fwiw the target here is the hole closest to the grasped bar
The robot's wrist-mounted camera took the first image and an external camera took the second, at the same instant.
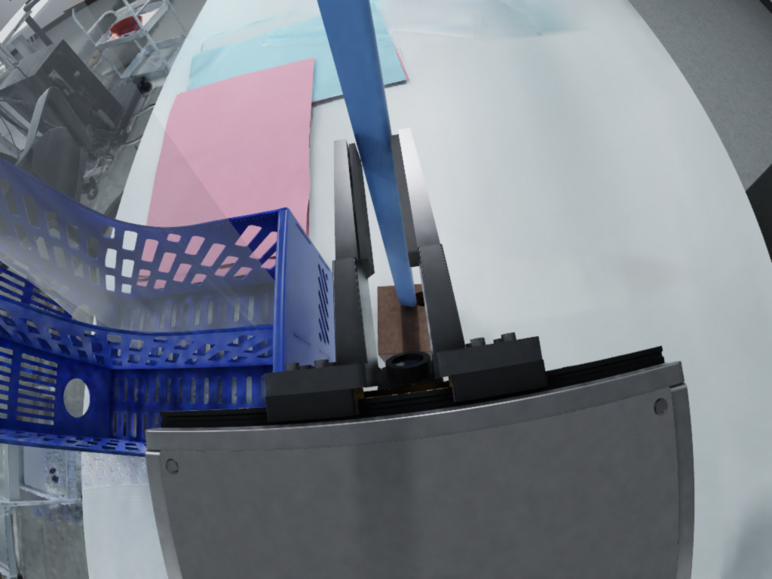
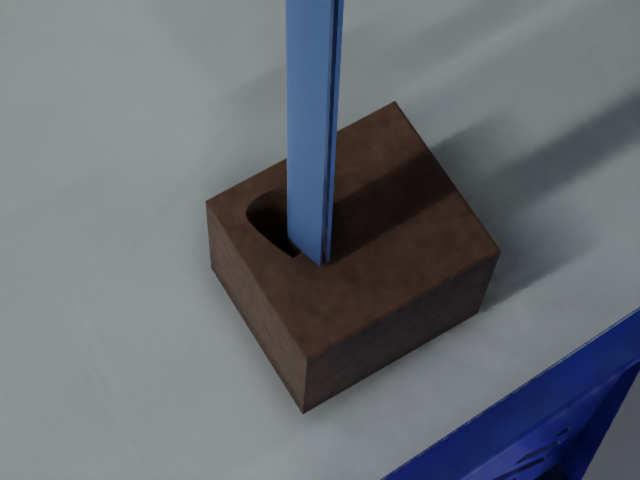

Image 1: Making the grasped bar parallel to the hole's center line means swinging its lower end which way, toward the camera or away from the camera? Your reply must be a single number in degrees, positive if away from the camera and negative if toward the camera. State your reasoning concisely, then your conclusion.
Lower end at (408, 302)
50 mm back along its center line: (403, 277)
If it were straight, that would be at (401, 277)
The difference has a component of 0.5 px away from the camera
At about 1.45 px/mm, that's 0.5 / 1.45 = 0.3 mm
Its top leans asin(0.3 / 50) = 0° that way
=> 0
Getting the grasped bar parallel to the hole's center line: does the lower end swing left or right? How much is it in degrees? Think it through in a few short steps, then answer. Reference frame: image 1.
Lower end at (408, 302)
50 mm back along its center line: (403, 277)
If it were straight, that would be at (401, 277)
The difference has a component of 1.6 px right
At about 1.57 px/mm, that's 1.6 / 1.57 = 1.0 mm
Its top leans asin(1.0 / 50) = 1° that way, so its lower end points left
=> 1 degree right
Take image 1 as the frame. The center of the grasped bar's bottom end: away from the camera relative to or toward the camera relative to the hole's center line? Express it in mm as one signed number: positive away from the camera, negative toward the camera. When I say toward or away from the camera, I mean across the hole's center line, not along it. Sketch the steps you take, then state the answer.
Image 1: lower end at (408, 302), hole at (419, 298)
Image 2: lower end at (310, 242), hole at (281, 223)
Let g be the gap along the axis, d the offset away from image 1's camera, and s the offset to the right in image 1
s ≈ -8.9 mm
In image 1 it looks -0.9 mm out along the axis: 0.32 g + 0.95 d + 0.04 s = -0.9
In image 2 it looks -4.1 mm out along the axis: 0.41 g - 0.61 d + 0.68 s = -4.1
Solving: g = 2.6 mm, d = -1.4 mm
=> -1.4
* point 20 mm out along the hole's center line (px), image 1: (417, 290)
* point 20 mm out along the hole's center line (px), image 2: (282, 187)
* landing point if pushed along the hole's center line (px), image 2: (310, 246)
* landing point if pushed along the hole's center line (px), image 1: (408, 303)
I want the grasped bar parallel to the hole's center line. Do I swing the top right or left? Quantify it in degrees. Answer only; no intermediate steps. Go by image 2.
1 degree right
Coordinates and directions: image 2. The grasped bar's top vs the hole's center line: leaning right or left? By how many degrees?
1 degree left
